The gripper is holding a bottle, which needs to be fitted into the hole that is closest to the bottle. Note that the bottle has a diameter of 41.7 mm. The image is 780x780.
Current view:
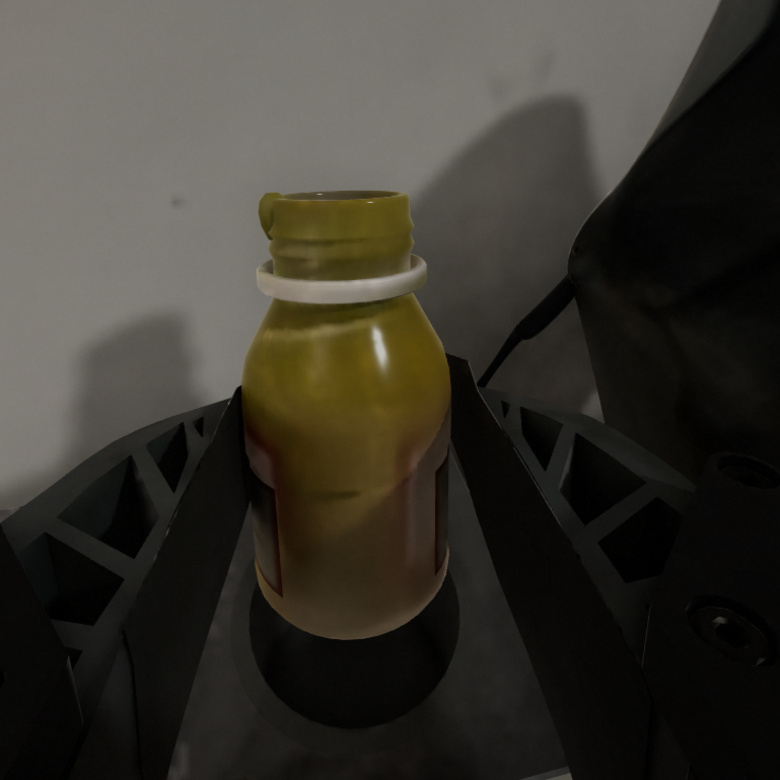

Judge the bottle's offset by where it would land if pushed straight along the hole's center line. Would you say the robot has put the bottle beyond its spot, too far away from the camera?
Yes

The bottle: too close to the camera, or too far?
Too far

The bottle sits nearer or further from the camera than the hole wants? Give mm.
Further, 2.9 mm.

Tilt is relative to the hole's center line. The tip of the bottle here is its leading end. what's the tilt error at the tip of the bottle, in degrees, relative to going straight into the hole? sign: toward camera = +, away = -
+13°
